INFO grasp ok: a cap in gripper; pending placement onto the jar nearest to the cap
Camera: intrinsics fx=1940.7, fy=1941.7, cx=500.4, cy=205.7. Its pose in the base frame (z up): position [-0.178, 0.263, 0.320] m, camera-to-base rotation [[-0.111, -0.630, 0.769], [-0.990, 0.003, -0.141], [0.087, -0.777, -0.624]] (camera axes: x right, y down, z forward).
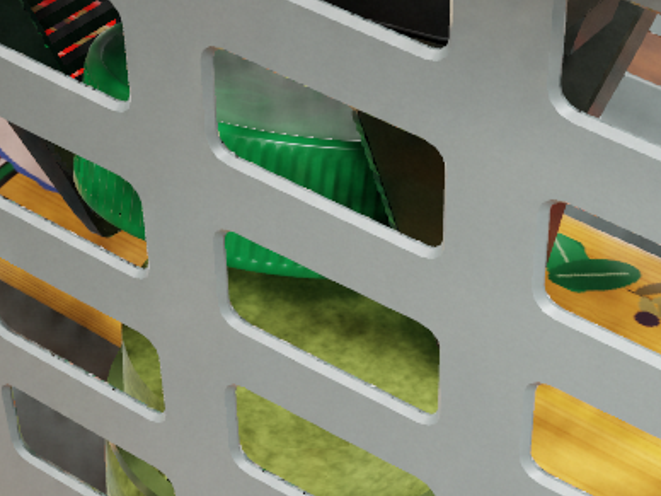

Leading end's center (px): (293, 191)
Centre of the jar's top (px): (308, 315)
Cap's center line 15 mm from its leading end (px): (304, 100)
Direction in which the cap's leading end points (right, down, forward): [-0.15, 0.93, 0.35]
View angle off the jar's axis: 48 degrees

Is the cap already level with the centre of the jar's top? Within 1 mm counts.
No
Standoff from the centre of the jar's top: 23 mm
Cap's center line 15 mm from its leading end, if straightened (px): (295, 113)
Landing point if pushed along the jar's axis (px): (290, 304)

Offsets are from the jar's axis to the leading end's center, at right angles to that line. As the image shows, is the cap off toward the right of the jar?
No

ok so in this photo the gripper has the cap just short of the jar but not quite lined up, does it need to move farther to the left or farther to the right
farther to the right

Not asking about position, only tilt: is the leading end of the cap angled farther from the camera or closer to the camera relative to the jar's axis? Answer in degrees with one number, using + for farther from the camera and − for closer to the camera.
-18

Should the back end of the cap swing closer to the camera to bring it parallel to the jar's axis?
Yes

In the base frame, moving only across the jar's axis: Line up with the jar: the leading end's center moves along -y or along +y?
-y

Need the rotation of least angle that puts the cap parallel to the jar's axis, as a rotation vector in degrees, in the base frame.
[-6, -17, 0]

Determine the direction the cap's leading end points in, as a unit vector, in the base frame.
[-0.30, 0.10, -0.95]

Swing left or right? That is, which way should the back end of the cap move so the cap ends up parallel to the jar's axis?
Left

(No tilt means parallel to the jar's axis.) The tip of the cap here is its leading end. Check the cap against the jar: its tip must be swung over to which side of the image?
Right

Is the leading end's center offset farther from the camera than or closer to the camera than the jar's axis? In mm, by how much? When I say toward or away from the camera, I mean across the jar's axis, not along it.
Farther, 3 mm

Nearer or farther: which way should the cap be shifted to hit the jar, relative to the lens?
Nearer
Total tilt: 18 degrees
